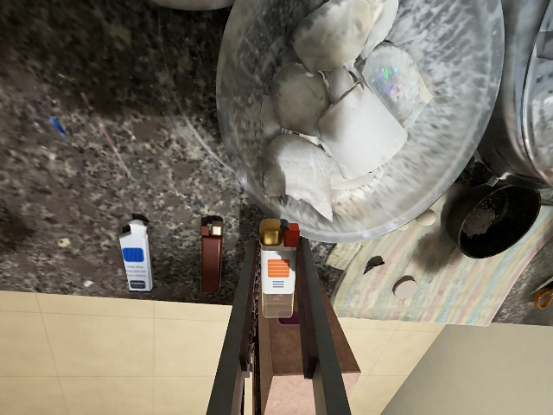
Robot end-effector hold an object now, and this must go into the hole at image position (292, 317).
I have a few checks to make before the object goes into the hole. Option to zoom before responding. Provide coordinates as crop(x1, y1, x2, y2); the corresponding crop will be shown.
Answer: crop(170, 190, 350, 370)
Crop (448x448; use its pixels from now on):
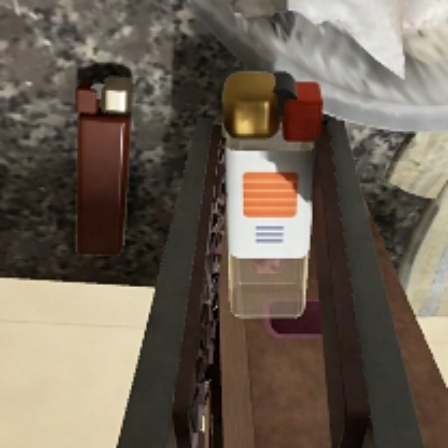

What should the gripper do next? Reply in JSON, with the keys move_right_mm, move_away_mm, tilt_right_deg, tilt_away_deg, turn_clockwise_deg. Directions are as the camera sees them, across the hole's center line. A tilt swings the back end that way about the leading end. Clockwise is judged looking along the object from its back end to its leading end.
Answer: {"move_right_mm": 11.1, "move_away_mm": 13.3, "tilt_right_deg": 6, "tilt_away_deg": 8, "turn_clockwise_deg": -6}

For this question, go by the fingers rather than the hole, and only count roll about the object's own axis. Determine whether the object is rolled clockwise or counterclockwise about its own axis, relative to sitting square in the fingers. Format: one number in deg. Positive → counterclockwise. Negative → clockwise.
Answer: 1
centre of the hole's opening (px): [304, 317]
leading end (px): [267, 304]
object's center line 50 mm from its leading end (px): [270, 164]
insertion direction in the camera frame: [-0.15, 0.92, 0.36]
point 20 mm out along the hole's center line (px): [316, 268]
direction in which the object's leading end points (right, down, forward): [-0.01, 0.88, 0.47]
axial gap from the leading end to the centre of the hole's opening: 15 mm
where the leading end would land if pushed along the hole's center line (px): [259, 344]
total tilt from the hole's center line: 10 degrees
